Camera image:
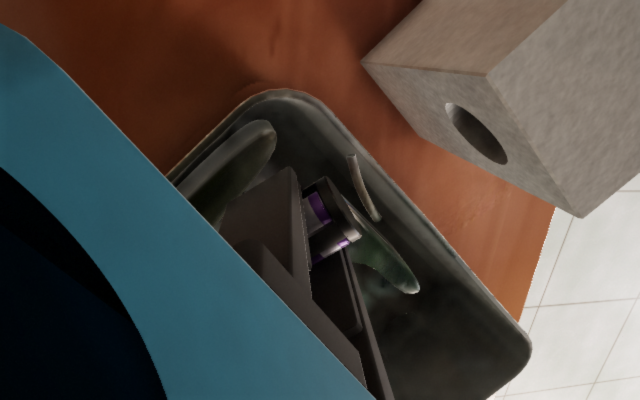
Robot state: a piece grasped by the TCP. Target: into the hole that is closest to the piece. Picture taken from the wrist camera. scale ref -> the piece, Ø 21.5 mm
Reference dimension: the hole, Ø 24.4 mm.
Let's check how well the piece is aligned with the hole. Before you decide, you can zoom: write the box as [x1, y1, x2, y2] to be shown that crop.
[230, 0, 560, 330]
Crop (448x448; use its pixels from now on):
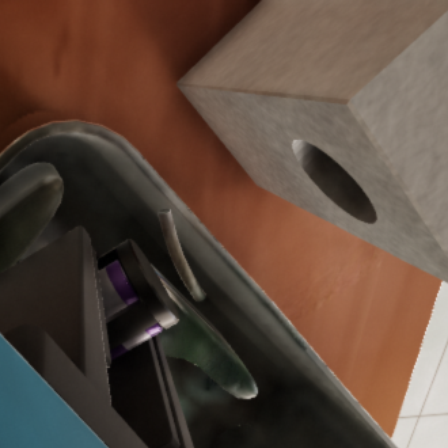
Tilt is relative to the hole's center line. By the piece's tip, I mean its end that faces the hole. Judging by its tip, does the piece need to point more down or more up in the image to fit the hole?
up
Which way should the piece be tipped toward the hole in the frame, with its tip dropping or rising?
rising
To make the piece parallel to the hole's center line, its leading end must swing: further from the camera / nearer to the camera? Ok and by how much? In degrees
0°
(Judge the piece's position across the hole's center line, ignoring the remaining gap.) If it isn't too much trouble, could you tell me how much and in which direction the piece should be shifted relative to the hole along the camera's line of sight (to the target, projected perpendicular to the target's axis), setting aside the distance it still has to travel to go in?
3 mm away from the camera
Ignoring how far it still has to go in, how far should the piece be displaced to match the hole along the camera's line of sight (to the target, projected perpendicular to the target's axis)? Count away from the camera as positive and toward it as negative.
+3 mm
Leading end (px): [155, 279]
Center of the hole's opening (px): [332, 182]
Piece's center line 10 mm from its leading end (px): [117, 301]
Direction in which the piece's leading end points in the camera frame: [0.85, -0.51, -0.15]
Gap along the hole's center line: 42 mm
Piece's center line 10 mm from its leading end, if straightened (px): [122, 308]
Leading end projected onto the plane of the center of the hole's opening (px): [302, 145]
